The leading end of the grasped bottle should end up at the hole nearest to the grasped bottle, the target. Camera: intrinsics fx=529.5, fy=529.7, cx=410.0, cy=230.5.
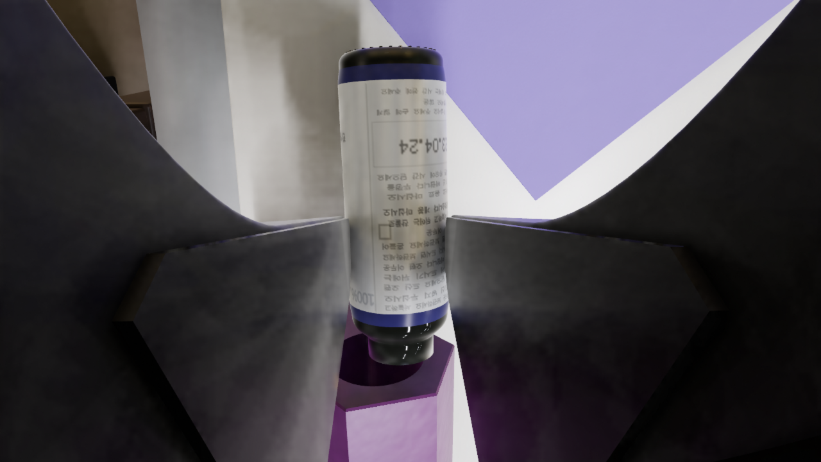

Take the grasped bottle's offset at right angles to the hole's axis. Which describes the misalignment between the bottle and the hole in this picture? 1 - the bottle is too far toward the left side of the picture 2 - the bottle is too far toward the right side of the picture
2
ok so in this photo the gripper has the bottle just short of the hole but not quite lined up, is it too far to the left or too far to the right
too far to the right
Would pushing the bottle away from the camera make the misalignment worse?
No
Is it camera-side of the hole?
Yes.
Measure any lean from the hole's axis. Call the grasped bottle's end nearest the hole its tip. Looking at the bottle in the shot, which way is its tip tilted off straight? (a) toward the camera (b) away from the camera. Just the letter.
a
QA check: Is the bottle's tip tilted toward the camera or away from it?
The tip is tilted 10° toward the camera.
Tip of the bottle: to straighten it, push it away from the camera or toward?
Away
